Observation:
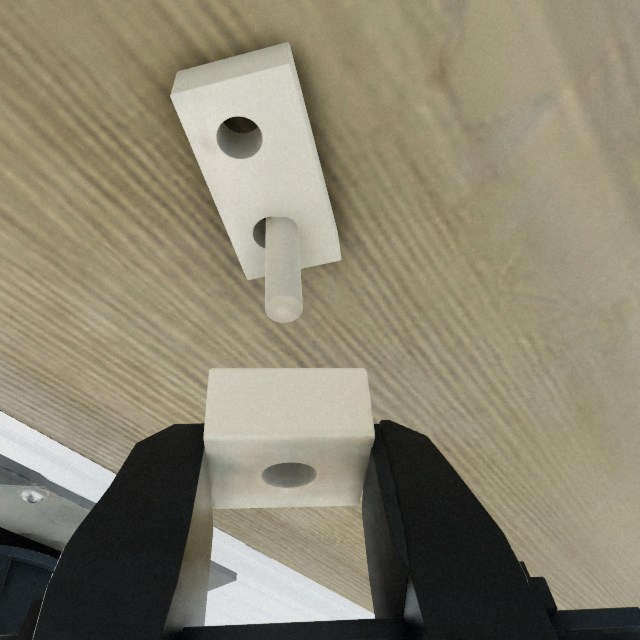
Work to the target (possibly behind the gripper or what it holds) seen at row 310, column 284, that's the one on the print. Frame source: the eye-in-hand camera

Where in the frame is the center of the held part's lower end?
[287, 408]
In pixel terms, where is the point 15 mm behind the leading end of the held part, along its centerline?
[288, 475]
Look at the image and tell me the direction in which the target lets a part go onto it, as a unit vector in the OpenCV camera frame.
[-0.06, -0.69, 0.73]
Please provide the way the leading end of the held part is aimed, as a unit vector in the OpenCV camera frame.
[-0.05, -0.76, 0.65]
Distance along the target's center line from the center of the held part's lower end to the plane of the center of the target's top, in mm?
30.4 mm
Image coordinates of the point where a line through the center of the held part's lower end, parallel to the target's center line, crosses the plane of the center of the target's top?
[284, 308]
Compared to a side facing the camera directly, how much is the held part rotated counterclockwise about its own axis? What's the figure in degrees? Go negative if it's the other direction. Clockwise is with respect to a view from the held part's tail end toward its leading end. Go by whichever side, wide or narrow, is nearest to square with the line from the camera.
-2
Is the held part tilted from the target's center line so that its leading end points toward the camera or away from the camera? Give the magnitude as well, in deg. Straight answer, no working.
toward, 6°
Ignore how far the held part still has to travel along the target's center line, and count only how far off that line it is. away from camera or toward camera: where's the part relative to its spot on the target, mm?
toward camera, 0.8 mm
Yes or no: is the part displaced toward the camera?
Yes
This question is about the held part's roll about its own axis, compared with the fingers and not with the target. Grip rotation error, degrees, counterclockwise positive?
-2°
